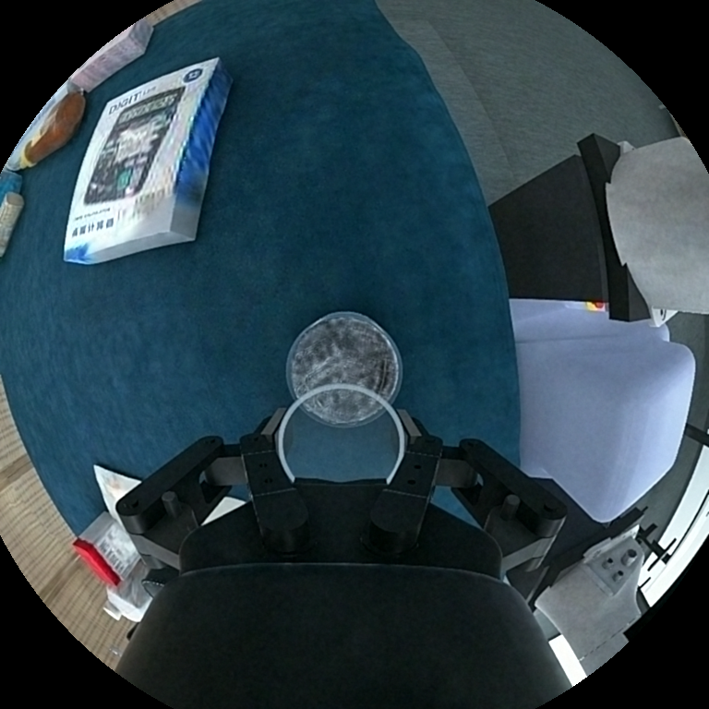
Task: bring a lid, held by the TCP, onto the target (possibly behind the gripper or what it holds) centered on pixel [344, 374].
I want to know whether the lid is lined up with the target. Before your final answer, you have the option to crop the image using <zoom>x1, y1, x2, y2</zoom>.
<zoom>190, 270, 550, 630</zoom>
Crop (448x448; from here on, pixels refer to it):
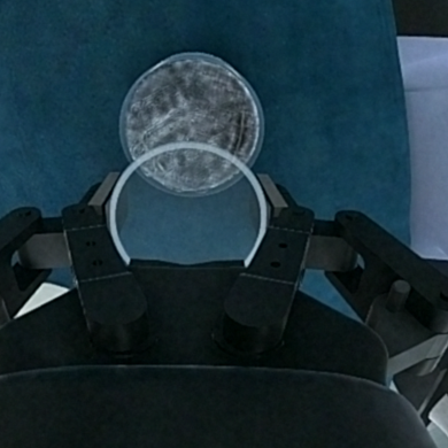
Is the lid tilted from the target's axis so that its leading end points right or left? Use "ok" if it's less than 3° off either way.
ok
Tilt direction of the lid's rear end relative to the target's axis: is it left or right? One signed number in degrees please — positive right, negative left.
0.1
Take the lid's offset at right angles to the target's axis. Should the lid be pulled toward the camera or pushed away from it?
pulled
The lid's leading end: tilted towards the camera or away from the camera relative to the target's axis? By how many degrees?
14.7° away
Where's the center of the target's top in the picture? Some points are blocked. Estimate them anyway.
(191, 130)
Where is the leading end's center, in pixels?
(188, 216)
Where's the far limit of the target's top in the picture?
(187, 197)
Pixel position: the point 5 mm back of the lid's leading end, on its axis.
(187, 219)
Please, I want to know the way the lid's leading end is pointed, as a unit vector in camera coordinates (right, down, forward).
[-0.04, 0.06, 1.00]
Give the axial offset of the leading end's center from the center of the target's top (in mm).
11.4
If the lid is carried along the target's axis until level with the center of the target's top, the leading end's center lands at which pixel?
(188, 203)
